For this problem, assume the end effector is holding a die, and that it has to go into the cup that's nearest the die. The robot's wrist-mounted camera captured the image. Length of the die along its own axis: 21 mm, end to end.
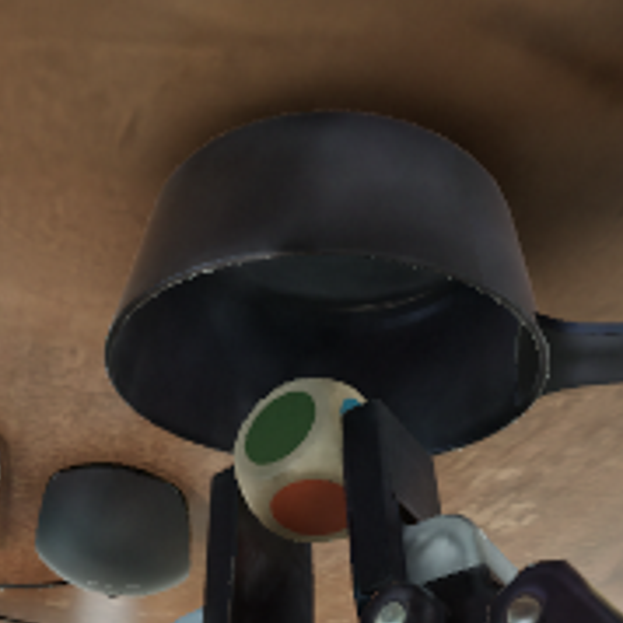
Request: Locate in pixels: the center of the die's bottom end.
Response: (315, 417)

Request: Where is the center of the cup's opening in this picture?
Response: (324, 379)

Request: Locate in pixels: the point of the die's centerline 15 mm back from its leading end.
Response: (314, 480)

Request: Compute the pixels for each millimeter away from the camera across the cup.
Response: 2.5

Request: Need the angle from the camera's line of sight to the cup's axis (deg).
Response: 61

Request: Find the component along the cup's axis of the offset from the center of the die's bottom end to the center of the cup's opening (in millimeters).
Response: 10.3

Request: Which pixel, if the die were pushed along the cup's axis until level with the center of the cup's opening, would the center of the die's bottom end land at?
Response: (317, 368)

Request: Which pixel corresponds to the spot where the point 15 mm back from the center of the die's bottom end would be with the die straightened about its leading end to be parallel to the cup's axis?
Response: (311, 494)

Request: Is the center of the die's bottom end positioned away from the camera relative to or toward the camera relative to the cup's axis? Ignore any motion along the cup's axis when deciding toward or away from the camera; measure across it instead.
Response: Toward

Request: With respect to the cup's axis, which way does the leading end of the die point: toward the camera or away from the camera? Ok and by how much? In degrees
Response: 18° away
